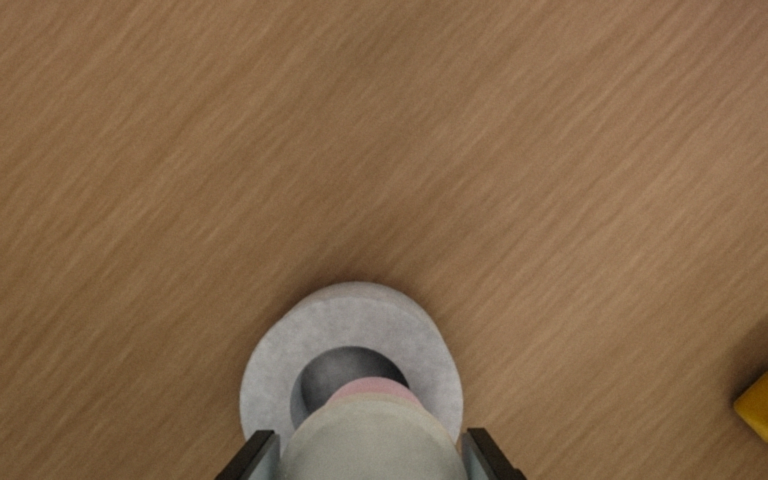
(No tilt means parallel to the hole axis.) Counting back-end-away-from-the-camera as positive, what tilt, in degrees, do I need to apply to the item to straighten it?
6 degrees
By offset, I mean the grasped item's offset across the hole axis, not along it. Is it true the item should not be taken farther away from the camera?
Yes
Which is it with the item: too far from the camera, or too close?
Too far from the camera, 7.0 mm.
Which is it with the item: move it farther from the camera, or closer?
Move it closer to the camera, 7.0 mm.
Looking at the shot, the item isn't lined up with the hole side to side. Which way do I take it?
Left
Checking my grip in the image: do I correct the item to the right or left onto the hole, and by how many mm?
Left, 10.2 mm
